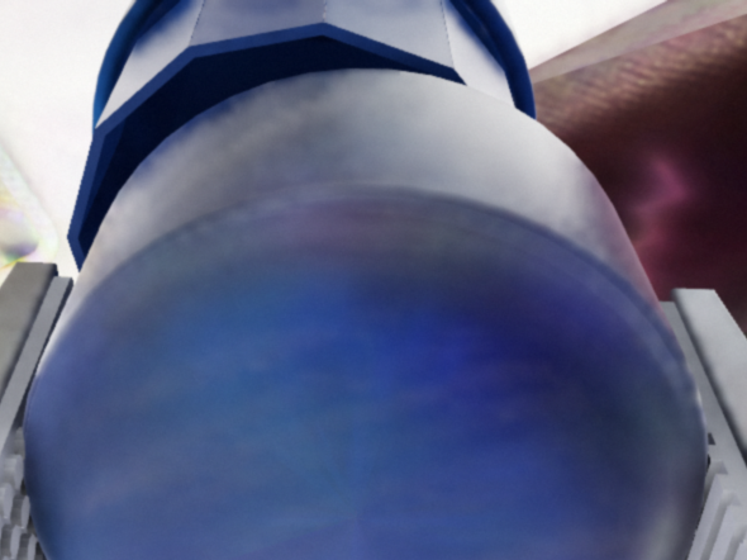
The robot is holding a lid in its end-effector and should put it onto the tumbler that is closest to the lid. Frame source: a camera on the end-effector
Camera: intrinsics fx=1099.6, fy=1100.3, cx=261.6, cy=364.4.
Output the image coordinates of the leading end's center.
[355, 334]

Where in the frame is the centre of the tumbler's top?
[302, 257]

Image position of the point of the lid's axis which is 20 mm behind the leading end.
[355, 431]

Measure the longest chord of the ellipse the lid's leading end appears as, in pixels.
552

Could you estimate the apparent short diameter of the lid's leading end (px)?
473

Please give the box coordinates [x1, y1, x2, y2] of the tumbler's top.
[69, 22, 540, 439]

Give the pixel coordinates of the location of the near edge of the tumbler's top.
[308, 22]

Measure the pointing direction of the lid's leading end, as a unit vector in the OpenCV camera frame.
[0.07, -0.54, 0.84]

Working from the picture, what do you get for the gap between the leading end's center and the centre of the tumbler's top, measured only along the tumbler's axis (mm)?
9.2

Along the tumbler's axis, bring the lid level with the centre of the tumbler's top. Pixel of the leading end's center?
[355, 294]

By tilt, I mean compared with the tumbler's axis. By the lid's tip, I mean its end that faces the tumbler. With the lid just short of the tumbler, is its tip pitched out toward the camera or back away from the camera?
Back away from the camera

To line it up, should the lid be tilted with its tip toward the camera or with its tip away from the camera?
Tilt it 3° with its tip toward the camera.

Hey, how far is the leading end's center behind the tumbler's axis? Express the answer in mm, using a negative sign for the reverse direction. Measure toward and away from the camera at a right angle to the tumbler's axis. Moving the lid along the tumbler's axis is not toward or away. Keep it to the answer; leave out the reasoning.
5.2

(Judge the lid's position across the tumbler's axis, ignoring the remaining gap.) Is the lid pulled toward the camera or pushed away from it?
pushed
